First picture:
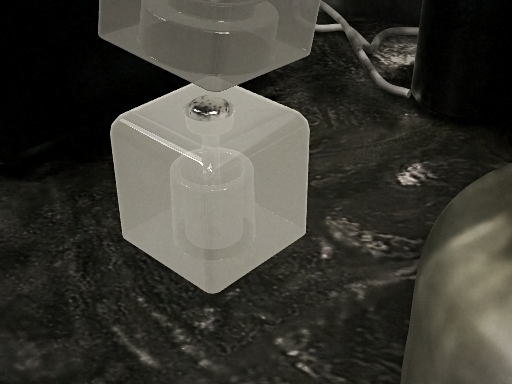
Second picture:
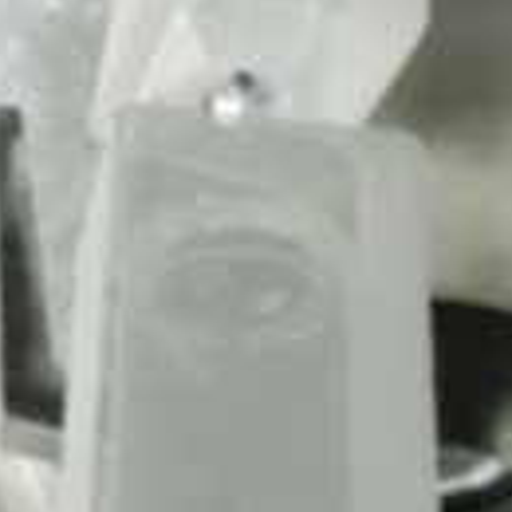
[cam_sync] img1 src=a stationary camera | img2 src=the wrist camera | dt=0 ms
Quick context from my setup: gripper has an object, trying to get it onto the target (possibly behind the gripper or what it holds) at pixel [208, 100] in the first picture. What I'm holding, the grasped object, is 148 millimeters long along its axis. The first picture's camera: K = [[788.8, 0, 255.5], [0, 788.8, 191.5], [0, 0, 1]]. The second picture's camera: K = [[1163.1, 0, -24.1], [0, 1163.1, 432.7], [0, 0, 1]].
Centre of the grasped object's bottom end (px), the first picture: (206, 45)
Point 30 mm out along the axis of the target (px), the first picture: (204, 8)
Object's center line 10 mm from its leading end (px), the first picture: (210, 14)
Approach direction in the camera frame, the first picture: [0.00, 0.83, 0.55]
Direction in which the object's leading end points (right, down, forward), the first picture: [-0.14, 0.83, 0.54]
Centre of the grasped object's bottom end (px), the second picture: (232, 198)
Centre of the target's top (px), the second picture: (240, 118)
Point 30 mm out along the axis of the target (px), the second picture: (225, 255)
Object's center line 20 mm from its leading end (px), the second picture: (230, 304)
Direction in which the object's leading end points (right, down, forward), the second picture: [0.09, -0.93, 0.36]
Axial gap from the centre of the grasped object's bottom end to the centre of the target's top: 18.2 mm
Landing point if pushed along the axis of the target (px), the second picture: (241, 118)
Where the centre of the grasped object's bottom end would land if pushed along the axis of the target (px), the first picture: (208, 100)
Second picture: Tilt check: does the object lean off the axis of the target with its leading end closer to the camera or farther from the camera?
Closer
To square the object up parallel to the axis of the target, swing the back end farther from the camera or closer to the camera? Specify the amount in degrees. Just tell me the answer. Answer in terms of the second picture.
7° closer
